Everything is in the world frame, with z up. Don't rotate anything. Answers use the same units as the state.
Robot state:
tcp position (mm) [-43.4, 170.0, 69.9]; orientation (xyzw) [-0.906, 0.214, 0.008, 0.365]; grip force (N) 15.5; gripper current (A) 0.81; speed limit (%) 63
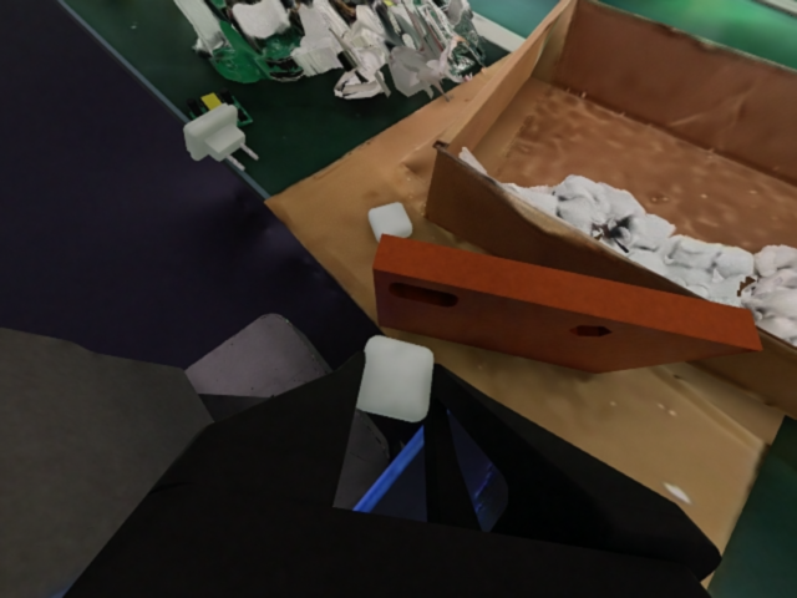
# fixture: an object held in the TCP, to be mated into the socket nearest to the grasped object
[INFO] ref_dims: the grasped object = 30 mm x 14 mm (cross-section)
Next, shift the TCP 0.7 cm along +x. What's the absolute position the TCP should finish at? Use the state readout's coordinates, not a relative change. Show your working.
Now at [-43.4, 170.0, 69.9]
Move by [7.0, 0.0, 0.0]
x: -43.4 + 7.0 = -36.4
y: 170.0 + 0.0 = 170.0
z: 69.9 + 0.0 = 69.9
=> [-36.4, 170.0, 69.9]
